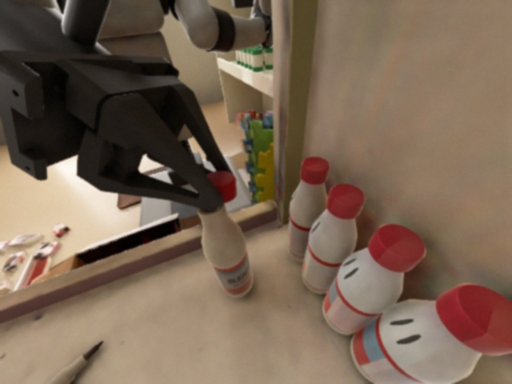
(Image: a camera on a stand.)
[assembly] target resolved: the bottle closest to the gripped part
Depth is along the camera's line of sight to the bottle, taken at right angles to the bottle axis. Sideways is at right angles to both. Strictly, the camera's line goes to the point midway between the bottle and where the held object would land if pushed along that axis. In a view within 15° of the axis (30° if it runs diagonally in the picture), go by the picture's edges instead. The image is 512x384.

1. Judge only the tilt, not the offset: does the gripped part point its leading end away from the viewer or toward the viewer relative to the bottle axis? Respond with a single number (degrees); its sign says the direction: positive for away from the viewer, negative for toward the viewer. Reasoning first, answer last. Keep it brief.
If it were straight, the gripped part would be seen about 49° from end-on
It's seen about 56° from end-on
Its top leans 56 - 49 = 7° away from the viewer, so its leading end points toward the viewer
Answer: -7

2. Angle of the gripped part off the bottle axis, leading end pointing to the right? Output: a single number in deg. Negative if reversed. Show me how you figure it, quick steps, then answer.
Leading end at (220, 194)
10 mm back along its center line: (219, 183)
If it were straight, that would be at (217, 184)
The difference has a component of 1.9 px to the right
At about 1.37 px/mm, that's 1.9 / 1.37 = 1.4 mm
Its top leans asin(1.4 / 10) = 8° that way, so its leading end points to the left
Answer: -8

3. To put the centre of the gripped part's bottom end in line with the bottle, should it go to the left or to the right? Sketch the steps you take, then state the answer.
Leading end at (220, 194), bottle at (210, 204)
Gap along the axis ≈ 3.2 mm
Pushed straight on, it lands at (221, 196)
Its miss has a component of 13.3 px to the right
Scale that way ≈ 1.33 px/mm
Offset = 13.3 / 1.33 = 10.0 mm
Answer: Left

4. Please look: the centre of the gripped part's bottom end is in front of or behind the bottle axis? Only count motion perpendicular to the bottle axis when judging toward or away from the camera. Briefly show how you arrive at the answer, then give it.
Leading end at (220, 194), bottle at (210, 204)
Gap along the axis ≈ 3.2 mm
Pushed straight on, it lands at (221, 196)
Its miss has a component of 3.3 px away from the viewer
Scale that way ≈ 0.88 px/mm
Offset = 3.3 / 0.88 = 3.8 mm
Answer: Behind

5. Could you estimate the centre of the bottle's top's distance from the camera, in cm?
14.5 cm

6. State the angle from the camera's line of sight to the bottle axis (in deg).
47°
